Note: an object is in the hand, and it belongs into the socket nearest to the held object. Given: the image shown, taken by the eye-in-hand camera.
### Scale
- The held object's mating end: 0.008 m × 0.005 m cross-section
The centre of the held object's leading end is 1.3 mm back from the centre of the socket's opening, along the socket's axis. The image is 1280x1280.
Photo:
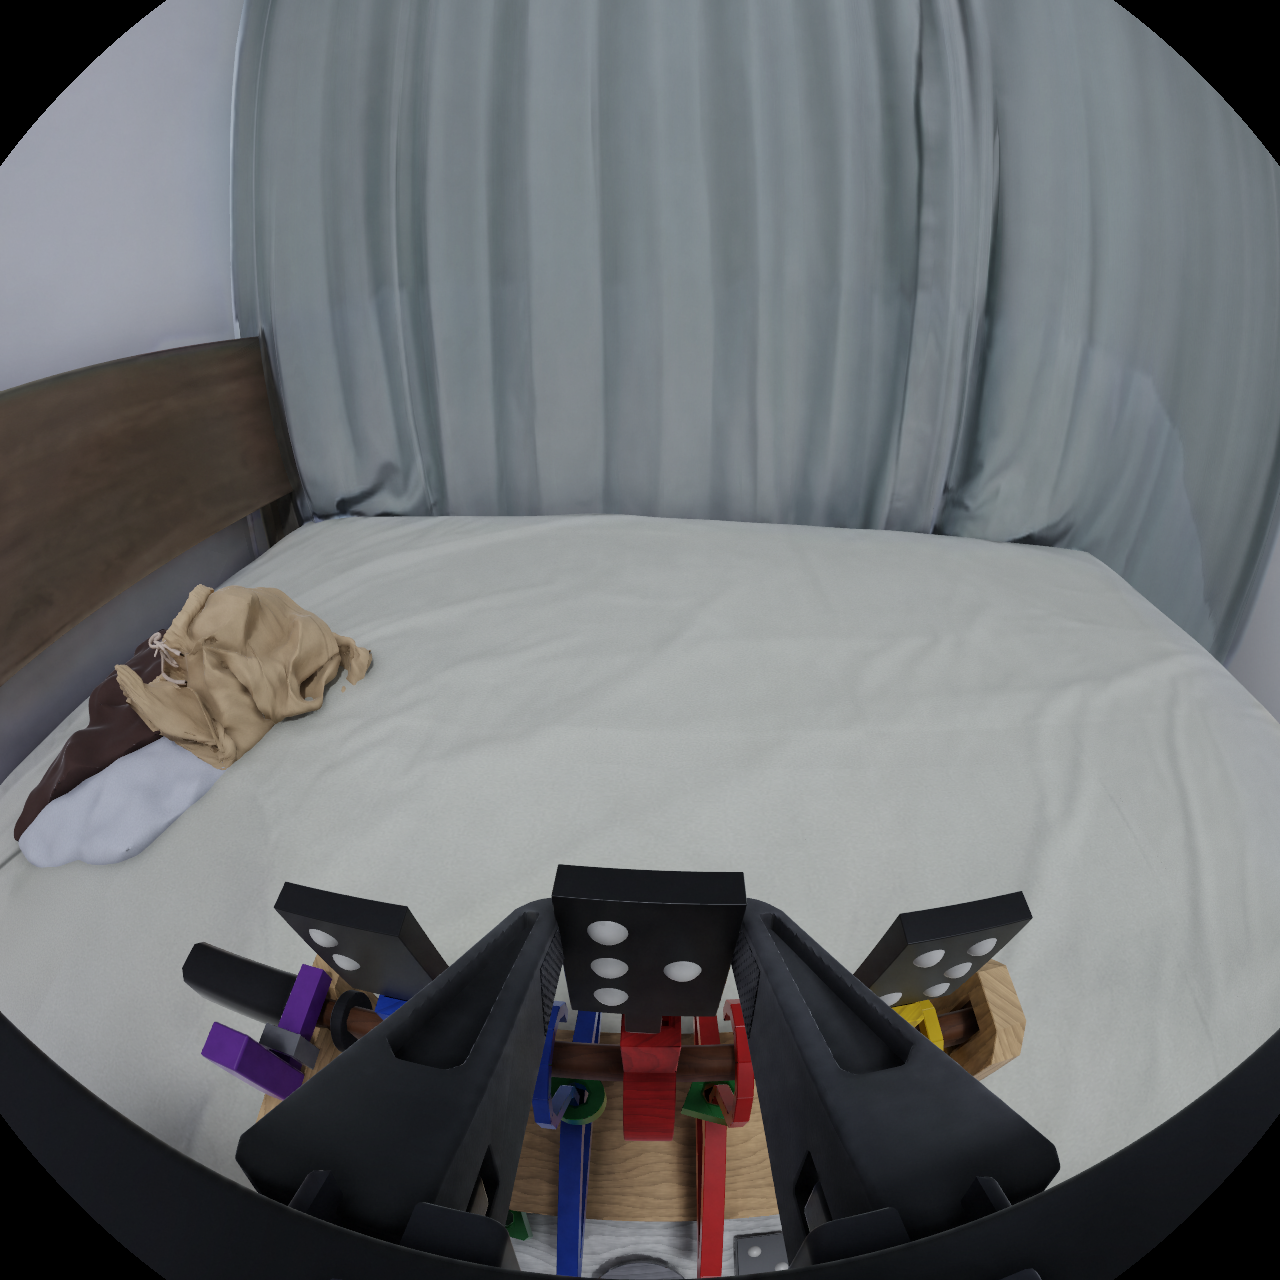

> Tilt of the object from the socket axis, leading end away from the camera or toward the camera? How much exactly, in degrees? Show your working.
If it were straight, the object would be seen about 19° from end-on
It's seen about 23° from end-on
Its tail end leans 23 - 19 = 4° away from the camera, so its leading end points toward the camera
Final answer: toward, 4°

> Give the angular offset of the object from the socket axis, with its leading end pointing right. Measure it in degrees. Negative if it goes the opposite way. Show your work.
Leading end at [643, 1027]
50 mm back along its center line: [648, 910]
If it were straight, that would be at [641, 928]
The difference has a component of 6.8 px right
At about 6.19 px/mm, that's 6.8 / 6.19 = 1.1 mm
Its tail end leans asin(1.1 / 50) = 1° that way, so its leading end points left
Final answer: -1

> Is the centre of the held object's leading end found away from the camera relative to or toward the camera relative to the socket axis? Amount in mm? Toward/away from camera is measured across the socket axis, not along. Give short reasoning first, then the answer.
Leading end at [643, 1027], socket at [651, 1013]
Gap along the axis ≈ 1.3 mm
Pushed straight in, it lands at [643, 1029]
Its miss has a component of 16.3 px toward the camera
Scale that way ≈ 3.71 px/mm
Offset = 16.3 / 3.71 = 4.4 mm
Final answer: toward, 4.4 mm

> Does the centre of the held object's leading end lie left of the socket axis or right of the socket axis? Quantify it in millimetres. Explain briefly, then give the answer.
Leading end at [643, 1027], socket at [651, 1013]
Gap along the axis ≈ 1.3 mm
Pushed straight in, it lands at [643, 1029]
Its miss has a component of 8.2 px left
Scale that way ≈ 4.28 px/mm
Offset = 8.2 / 4.28 = 1.9 mm
Final answer: left, 1.9 mm
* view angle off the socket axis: 21°
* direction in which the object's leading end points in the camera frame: [-0.01, 0.90, 0.44]
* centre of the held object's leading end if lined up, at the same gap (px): [651, 1011]
